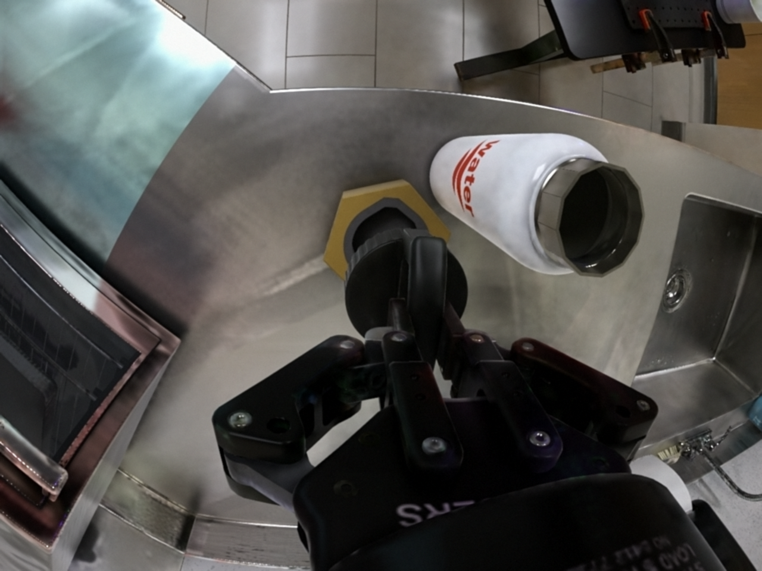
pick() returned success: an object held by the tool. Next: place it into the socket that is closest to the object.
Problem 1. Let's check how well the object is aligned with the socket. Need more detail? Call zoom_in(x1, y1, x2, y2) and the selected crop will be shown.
zoom_in(280, 40, 580, 340)
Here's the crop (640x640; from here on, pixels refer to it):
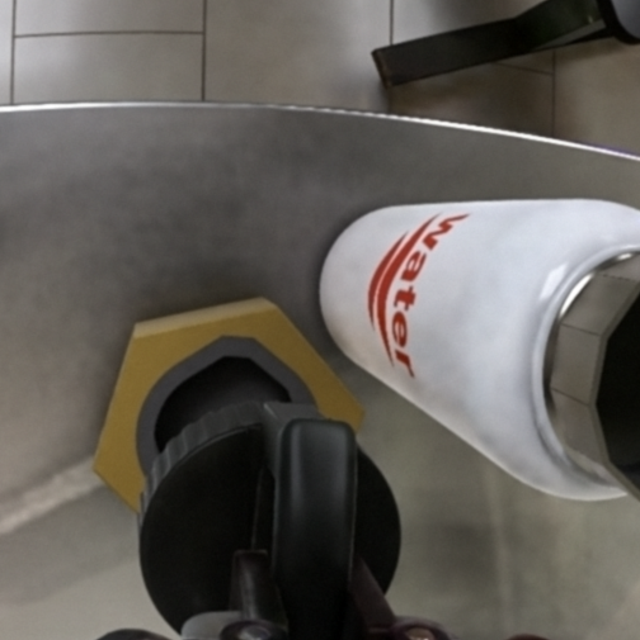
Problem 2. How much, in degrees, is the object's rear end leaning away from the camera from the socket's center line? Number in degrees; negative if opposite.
0
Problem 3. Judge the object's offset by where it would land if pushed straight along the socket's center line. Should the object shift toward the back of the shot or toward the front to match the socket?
Toward the back
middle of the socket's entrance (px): x=229, y=440
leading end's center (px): x=261, y=521
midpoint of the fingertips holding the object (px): x=292, y=591
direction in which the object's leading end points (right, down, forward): [-0.09, -0.37, 0.93]
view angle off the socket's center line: 16°
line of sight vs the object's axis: 23°
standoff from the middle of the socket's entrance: 143.8 mm
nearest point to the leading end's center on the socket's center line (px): x=278, y=574
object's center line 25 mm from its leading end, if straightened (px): x=275, y=558
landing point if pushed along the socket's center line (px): x=218, y=405
